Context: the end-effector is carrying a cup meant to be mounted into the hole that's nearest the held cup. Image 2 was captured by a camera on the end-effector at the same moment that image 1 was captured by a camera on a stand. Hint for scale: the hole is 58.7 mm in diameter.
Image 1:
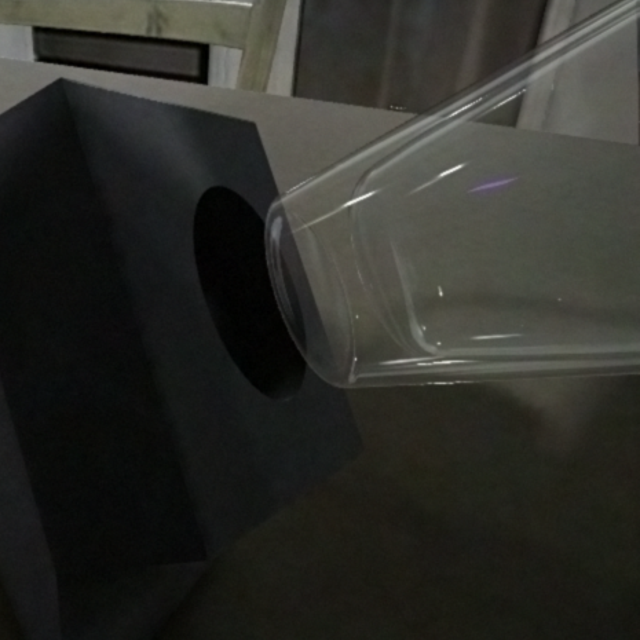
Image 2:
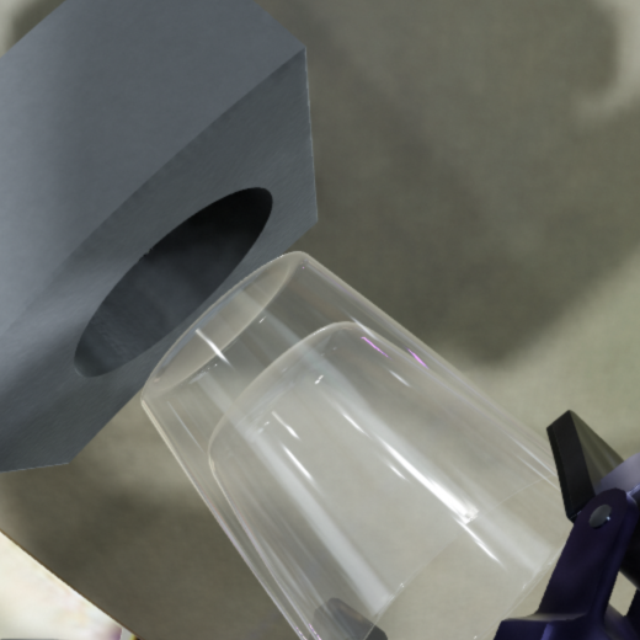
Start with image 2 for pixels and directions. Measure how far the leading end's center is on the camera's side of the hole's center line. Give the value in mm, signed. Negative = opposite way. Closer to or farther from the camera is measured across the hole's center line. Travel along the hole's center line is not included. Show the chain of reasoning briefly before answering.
Image 2: leading end at (221, 327), hole at (176, 285)
Image 1: leading end at (311, 290), hole at (253, 291)
Let g be the gap along the axis, d the offset away from image 2's camera, and s the offset to the right in image 2
s ≈ 1.0 mm
In image 2 it looks 14.1 mm out along the axis: 0.96 g + 0.28 d = 14.1
In image 1 it looks 4.2 mm across the axis (down is positive): 1.0 d + 0.08 s = 4.2
Solving: g = 13.5 mm, d = 4.1 mm
Final answer: -4.1
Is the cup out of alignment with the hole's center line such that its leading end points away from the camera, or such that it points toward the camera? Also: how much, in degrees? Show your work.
If it were straight, the cup would be seen about 78° from end-on
It's seen about 79° from end-on
Its rear end leans 79 - 78 = 1° away from the camera, so its leading end points toward the camera
Final answer: 1 degree toward
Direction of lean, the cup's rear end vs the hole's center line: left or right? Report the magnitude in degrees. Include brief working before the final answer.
Leading end at (221, 327)
50 mm back along its center line: (372, 488)
If it were straight, that would be at (373, 487)
The difference has a component of 1.8 px left
At about 4.44 px/mm, that's 1.8 / 4.44 = 0.4 mm
Its rear end leans asin(0.4 / 50) = 0° that way
Final answer: 0 degrees
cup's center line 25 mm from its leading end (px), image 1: (420, 258)
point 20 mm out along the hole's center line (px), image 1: (331, 265)
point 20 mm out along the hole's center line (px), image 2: (235, 348)
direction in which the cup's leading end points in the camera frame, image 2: [-0.68, -0.73, -0.07]
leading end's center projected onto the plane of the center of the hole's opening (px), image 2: (182, 285)
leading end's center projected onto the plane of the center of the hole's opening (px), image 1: (260, 306)
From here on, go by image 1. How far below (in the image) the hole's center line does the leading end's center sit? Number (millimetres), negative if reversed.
4.2
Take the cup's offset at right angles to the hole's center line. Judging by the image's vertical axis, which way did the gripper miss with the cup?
Down
